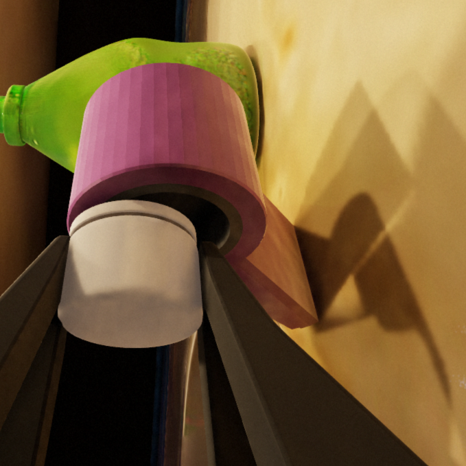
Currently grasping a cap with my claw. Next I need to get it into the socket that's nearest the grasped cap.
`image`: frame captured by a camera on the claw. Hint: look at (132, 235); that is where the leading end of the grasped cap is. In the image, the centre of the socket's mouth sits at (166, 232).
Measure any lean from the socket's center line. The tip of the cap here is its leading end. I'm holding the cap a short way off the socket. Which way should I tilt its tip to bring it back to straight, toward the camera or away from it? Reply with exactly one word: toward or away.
away

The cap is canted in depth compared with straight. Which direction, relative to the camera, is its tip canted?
Toward the camera

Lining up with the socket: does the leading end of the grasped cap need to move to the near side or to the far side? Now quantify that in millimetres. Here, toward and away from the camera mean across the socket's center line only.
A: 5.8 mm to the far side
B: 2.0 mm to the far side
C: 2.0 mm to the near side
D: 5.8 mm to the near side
B

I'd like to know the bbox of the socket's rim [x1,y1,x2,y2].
[103, 192, 229, 265]

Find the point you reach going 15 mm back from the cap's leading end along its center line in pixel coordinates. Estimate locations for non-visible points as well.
(130, 295)

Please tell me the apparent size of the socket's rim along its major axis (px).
127

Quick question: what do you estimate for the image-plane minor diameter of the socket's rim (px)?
73

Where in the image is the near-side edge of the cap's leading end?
(131, 199)

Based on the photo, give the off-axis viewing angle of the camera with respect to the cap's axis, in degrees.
59.5

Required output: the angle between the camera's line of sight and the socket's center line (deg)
56.1

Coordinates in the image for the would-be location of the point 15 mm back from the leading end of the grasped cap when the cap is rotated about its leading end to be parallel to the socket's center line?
(130, 293)

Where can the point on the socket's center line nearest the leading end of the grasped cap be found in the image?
(166, 240)

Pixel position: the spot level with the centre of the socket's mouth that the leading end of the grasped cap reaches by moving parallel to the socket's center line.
(133, 227)

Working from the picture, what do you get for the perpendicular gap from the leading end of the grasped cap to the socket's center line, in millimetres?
8.4
